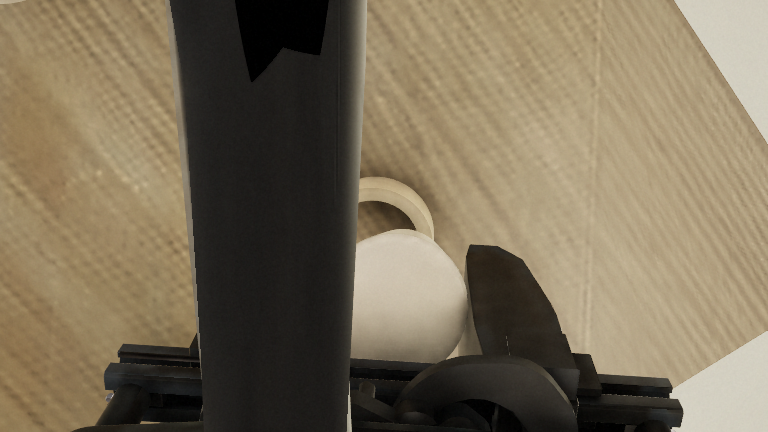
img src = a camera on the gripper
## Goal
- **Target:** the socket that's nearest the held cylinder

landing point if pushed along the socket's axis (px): [405, 253]
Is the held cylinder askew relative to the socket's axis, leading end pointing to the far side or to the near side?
far side
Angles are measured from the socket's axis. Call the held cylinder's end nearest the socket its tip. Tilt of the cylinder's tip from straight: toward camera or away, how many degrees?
Away, 17°
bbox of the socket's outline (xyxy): [325, 200, 420, 290]
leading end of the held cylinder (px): [402, 275]
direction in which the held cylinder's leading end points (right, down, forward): [0.06, 0.00, 1.00]
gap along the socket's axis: 20.6 mm
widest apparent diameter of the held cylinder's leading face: 93 px
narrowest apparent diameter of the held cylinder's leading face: 92 px
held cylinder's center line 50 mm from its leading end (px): [395, 290]
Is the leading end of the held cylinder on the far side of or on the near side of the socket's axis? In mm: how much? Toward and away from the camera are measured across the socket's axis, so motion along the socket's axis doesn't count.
far side, 0.4 mm
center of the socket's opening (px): [373, 246]
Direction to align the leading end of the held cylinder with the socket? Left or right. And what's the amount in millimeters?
left, 11.3 mm
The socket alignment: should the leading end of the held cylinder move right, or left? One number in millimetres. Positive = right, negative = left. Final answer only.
-11.3
